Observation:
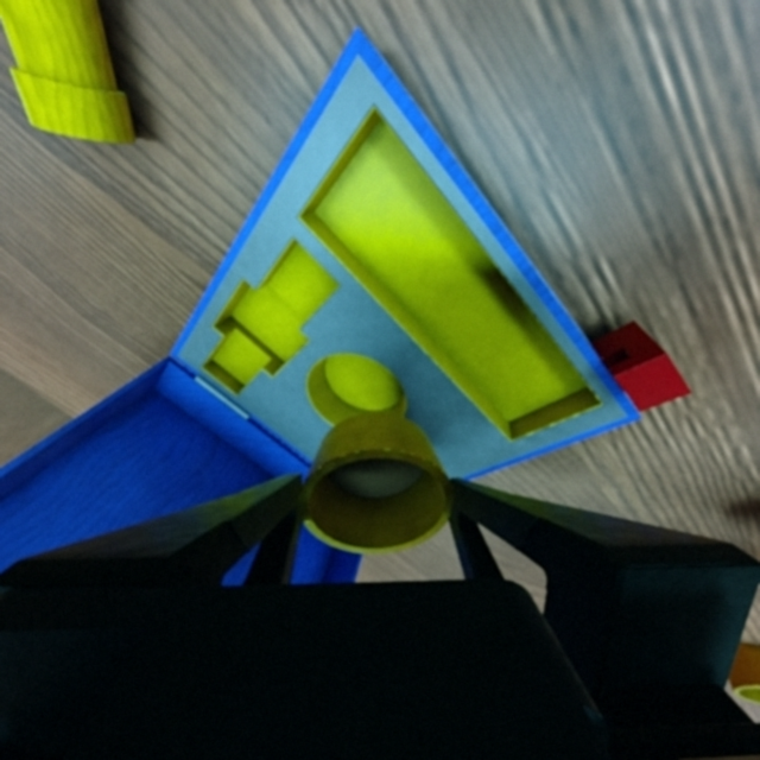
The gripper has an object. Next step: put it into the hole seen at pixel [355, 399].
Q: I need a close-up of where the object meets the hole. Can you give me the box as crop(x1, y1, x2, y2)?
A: crop(230, 280, 590, 640)
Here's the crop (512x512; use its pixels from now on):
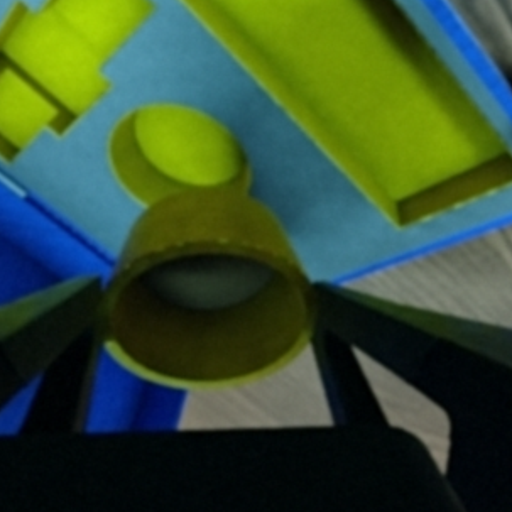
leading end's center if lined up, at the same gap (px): (141, 245)
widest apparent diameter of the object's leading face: 162 px
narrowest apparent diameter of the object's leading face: 120 px

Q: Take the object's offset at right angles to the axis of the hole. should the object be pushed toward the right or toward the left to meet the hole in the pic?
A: toward the left

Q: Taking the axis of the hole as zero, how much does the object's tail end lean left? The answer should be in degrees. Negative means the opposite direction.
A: -13

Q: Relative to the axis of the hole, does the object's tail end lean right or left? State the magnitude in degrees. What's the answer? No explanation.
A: right, 13 degrees
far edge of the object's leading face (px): (185, 305)
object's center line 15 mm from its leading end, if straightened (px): (193, 292)
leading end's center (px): (206, 252)
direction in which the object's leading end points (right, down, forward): [-0.04, -0.50, 0.86]
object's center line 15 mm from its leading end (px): (207, 290)

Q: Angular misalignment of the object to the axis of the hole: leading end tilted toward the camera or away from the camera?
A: away
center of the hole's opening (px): (177, 169)

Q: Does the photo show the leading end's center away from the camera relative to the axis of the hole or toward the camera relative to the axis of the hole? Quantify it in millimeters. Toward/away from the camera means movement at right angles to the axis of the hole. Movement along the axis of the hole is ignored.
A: toward, 9.0 mm

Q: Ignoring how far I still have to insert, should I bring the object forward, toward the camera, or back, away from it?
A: I should bring it back.
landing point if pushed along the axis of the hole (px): (231, 172)
